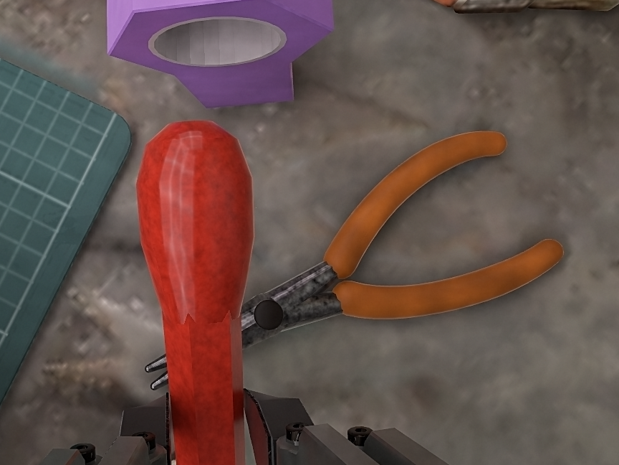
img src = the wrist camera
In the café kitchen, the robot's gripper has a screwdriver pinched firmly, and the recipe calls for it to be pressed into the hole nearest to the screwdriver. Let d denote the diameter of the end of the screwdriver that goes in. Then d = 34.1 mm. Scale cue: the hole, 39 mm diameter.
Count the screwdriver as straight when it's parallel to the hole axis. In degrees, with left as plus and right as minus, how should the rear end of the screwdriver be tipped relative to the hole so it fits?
+2°

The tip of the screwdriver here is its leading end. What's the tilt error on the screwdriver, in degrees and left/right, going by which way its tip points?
2° left

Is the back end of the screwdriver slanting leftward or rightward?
It slants rightward.

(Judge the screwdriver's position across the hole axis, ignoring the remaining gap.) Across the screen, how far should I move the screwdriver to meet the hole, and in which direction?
9.0 mm to the right

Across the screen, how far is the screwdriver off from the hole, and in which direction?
9.0 mm to the left

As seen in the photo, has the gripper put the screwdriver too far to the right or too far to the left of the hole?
It has put it too far to the left.

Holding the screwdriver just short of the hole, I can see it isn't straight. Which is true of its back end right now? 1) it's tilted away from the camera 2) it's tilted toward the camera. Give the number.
1

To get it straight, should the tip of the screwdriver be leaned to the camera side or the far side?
Lean it 8° to the far side.

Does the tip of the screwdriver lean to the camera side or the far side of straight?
It leans to the camera side, by 8°.

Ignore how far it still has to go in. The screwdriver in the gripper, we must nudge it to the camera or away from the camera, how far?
Away from the camera, 2.3 mm.

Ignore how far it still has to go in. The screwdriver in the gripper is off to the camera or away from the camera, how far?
To the camera, 2.3 mm.

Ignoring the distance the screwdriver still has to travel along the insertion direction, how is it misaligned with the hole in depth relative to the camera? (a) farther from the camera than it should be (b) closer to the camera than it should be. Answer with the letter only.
b
